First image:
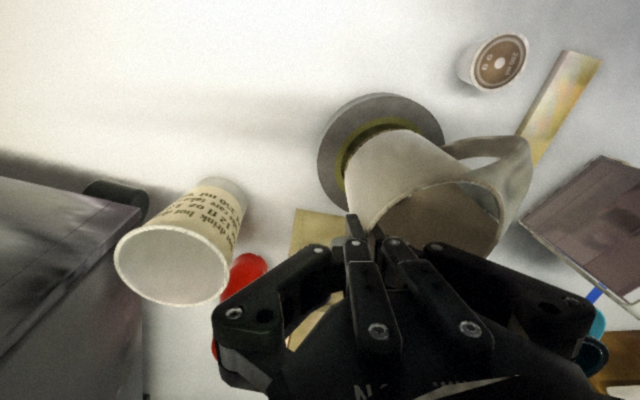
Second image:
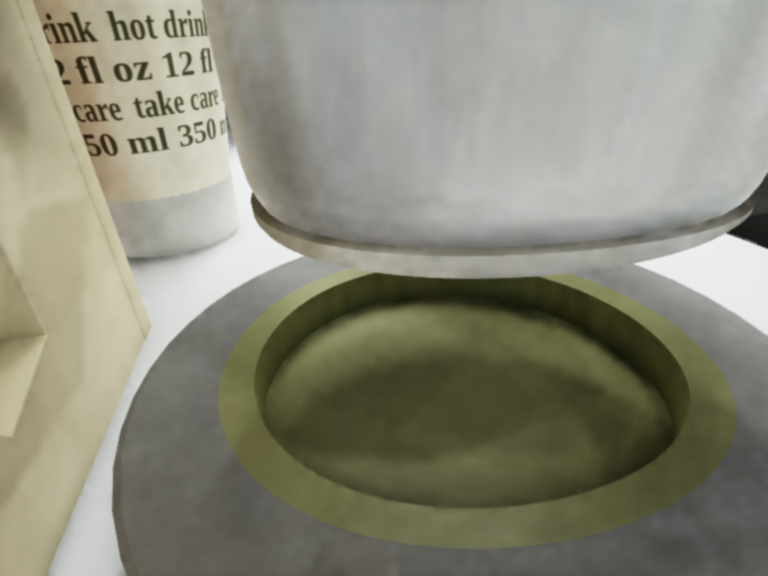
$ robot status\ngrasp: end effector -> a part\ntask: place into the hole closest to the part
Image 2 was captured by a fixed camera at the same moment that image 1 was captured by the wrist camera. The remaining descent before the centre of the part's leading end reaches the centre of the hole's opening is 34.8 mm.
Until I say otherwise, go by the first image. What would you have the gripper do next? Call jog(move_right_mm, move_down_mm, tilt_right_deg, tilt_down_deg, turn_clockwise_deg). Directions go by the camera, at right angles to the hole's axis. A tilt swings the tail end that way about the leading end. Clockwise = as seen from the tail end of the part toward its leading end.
jog(3.0, 5.5, -1, -1, 0)
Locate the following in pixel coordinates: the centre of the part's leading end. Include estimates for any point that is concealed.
(387, 172)
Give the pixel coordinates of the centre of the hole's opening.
(380, 164)
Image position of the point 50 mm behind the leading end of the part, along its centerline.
(404, 199)
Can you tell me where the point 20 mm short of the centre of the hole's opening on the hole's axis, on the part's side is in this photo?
(385, 171)
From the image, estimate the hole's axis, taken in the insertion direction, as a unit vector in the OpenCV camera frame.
[-0.03, -0.49, 0.87]
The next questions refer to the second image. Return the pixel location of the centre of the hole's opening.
(458, 350)
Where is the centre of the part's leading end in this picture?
(481, 183)
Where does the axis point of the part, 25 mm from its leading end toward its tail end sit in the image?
(488, 28)
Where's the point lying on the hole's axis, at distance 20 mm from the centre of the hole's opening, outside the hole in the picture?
(462, 267)
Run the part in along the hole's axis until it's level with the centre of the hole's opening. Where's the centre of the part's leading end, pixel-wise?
(471, 335)
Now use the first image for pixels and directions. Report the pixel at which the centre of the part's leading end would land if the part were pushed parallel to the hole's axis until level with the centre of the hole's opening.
(378, 159)
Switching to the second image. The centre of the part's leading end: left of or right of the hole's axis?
Right
